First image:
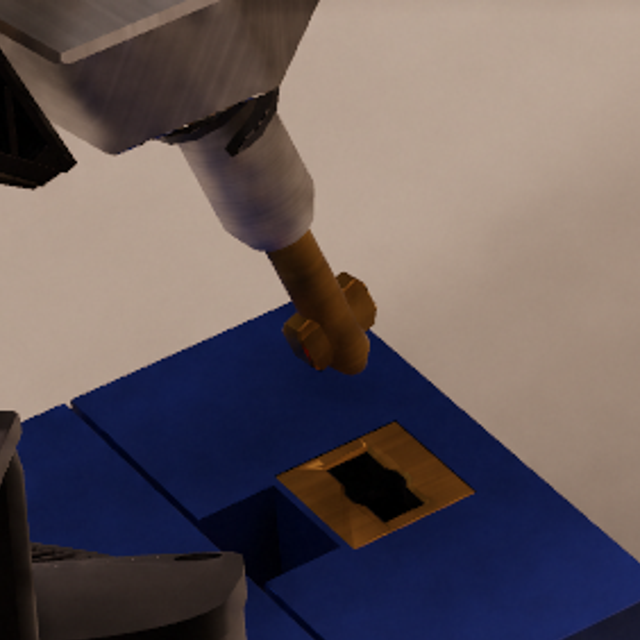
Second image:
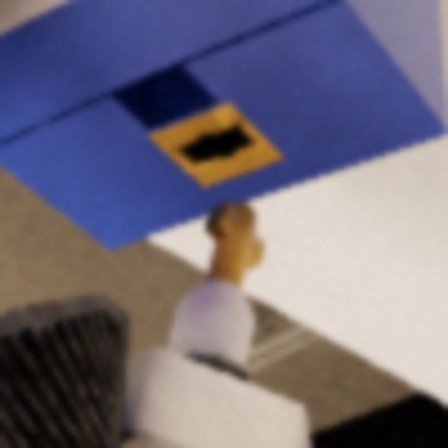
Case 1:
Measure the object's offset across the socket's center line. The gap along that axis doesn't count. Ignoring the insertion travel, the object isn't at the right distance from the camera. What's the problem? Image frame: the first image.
It's too far from the camera.
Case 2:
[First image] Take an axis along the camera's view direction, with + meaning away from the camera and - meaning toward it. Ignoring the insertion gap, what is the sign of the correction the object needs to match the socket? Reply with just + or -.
-
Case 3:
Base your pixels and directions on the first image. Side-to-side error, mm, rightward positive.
-1.2 mm
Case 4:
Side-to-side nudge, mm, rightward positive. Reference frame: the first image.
1.2 mm
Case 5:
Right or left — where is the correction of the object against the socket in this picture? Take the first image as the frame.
Right
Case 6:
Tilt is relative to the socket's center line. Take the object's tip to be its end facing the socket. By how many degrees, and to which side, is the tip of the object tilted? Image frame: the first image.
18° to the right
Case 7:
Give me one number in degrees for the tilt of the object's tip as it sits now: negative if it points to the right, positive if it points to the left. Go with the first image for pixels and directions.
-18°
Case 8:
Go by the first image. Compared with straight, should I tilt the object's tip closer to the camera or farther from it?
Closer to the camera.
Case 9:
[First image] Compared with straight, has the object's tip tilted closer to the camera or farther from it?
Farther from the camera.
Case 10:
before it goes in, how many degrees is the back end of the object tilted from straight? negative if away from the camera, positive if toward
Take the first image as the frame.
+5°
